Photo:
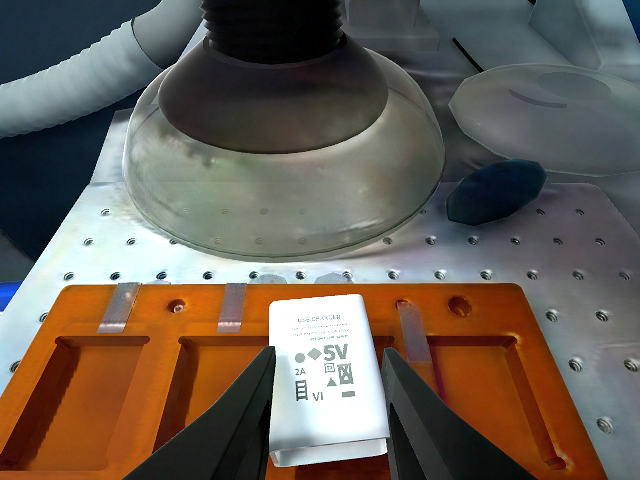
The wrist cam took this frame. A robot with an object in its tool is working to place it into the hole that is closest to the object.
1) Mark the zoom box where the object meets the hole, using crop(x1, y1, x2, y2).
crop(170, 140, 510, 480)
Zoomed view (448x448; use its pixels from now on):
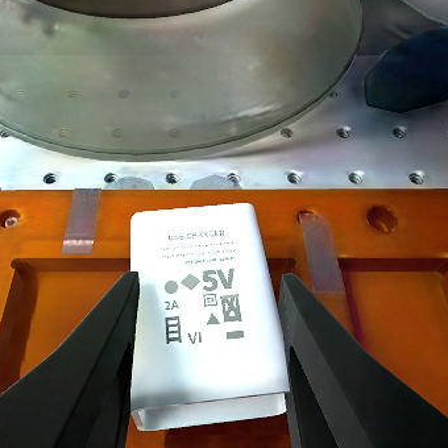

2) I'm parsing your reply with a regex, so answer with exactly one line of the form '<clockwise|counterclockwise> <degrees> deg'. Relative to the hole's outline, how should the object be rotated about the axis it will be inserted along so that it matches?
clockwise 6.0 deg

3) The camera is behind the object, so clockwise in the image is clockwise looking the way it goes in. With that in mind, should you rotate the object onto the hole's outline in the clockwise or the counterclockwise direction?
Rotate it in the clockwise direction.

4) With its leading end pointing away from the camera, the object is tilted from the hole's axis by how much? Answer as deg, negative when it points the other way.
-0.5

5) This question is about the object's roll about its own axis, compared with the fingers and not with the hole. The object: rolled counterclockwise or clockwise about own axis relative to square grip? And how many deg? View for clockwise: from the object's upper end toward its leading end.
Counterclockwise, 7.2°

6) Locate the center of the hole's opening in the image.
[238, 335]

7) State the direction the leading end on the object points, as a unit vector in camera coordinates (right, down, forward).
[-0.01, 0.66, 0.75]

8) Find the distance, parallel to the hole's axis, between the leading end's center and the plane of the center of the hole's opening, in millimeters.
8.3 mm

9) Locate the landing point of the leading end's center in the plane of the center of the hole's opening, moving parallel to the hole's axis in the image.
[201, 334]

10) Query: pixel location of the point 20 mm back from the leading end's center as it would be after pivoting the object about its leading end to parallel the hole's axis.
[202, 294]

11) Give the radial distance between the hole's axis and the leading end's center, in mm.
10.4 mm
